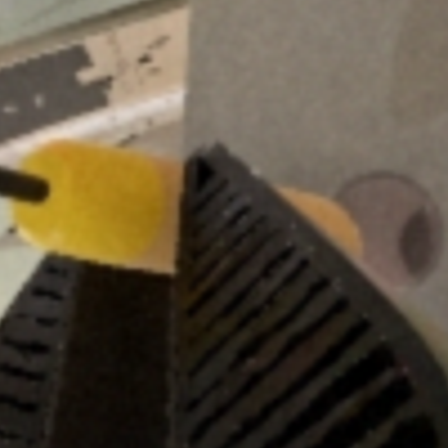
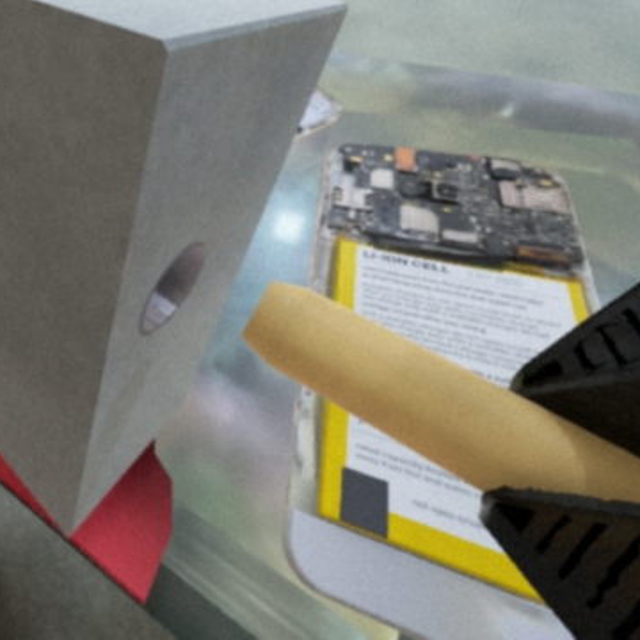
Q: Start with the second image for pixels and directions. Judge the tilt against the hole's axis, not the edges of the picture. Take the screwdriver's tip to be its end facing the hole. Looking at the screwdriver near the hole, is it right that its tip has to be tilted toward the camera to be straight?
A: No
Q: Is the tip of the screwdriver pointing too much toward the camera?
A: Yes
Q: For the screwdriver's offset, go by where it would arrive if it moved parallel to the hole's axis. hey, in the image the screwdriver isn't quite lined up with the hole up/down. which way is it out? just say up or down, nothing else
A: up
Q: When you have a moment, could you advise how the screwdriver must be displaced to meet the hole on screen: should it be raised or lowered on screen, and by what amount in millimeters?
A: Lowered, 5 mm
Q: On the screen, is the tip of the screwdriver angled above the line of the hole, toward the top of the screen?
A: No
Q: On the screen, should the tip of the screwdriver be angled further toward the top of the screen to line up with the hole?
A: Yes
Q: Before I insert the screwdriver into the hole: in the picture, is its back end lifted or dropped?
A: Lifted
